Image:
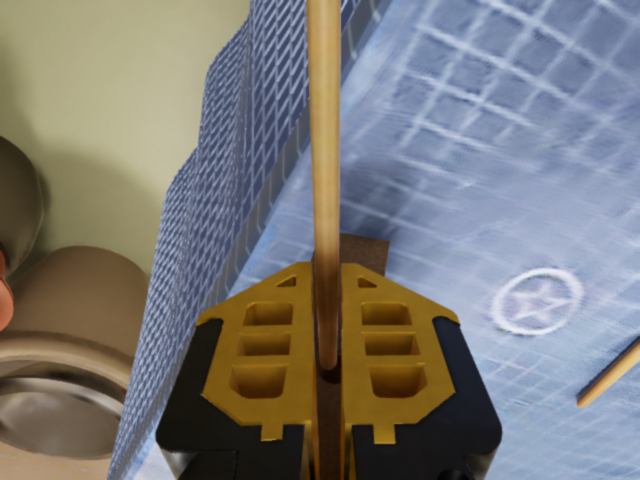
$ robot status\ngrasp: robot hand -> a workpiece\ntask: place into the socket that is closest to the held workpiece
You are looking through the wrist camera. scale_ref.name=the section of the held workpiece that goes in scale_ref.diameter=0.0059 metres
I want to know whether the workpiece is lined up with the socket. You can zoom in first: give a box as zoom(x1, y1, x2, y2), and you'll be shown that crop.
zoom(260, 280, 390, 410)
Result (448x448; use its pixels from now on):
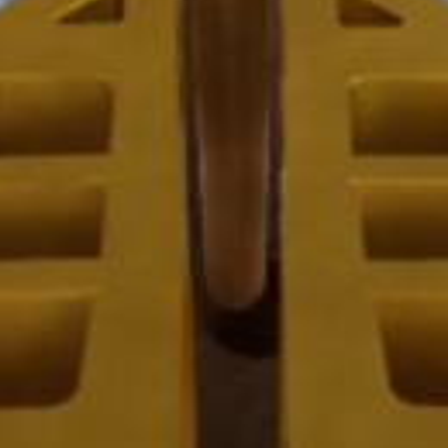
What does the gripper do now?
Tilt the workpiece's back end 5 degrees to the right and 9 degrees toward the viewer, pivoting on its leading end. Shift the workpiece 1.9 mm to the right. Then push it straight in.
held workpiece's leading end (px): (235, 298)
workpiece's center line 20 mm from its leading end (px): (233, 132)
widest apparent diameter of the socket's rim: 117 px
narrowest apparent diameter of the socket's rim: 100 px
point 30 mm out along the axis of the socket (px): (283, 99)
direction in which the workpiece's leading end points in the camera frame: [0.02, 0.79, 0.61]
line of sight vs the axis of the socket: 31 degrees
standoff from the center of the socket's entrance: 1.7 mm
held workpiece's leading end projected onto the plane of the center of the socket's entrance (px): (234, 309)
